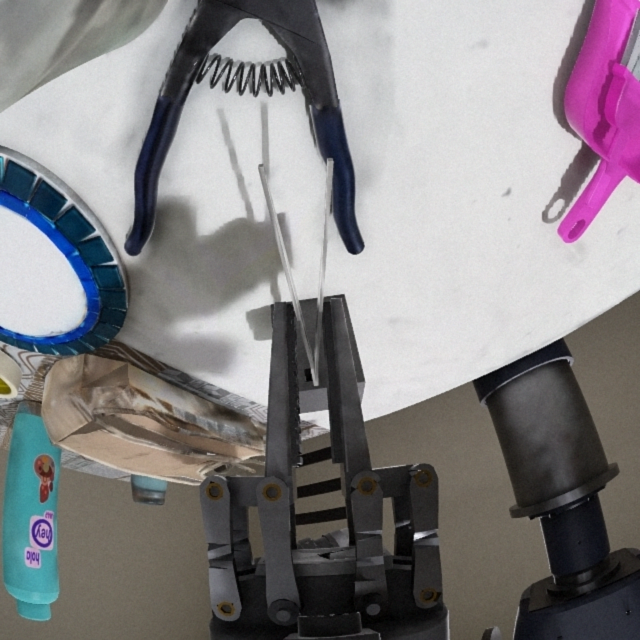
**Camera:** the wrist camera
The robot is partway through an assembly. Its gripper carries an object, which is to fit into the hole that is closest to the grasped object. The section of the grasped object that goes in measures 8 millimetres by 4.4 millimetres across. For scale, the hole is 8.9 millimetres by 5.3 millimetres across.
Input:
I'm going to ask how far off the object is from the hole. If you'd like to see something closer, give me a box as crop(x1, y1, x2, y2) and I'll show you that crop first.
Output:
crop(250, 330, 350, 430)
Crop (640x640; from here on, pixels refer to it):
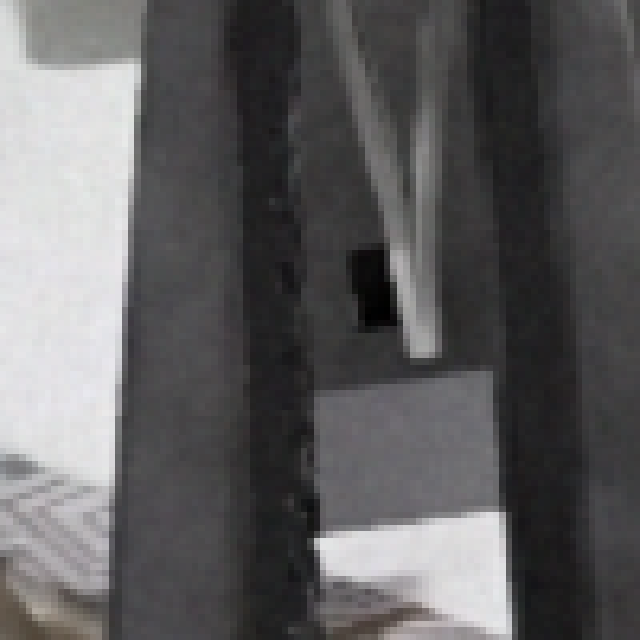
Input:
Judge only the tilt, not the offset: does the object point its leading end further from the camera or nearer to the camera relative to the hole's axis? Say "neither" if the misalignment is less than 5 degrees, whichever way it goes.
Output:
neither
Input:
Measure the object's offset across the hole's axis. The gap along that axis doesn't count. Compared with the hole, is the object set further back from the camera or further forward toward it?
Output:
Further forward
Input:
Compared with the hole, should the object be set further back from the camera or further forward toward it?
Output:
Further back
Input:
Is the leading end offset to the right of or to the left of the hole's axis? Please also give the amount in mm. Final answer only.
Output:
3.5 mm right
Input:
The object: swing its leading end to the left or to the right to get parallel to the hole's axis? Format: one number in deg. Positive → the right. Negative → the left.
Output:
1
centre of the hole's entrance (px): x=378, y=286
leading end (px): x=421, y=327
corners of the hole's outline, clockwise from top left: x=345, y=249, x=399, y=241, x=412, y=324, x=356, y=332
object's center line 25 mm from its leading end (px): x=408, y=199
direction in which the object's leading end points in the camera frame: [0.03, 0.58, 0.81]
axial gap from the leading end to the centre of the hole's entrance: 3.3 mm
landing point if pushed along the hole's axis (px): x=423, y=342
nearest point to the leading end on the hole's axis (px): x=375, y=271
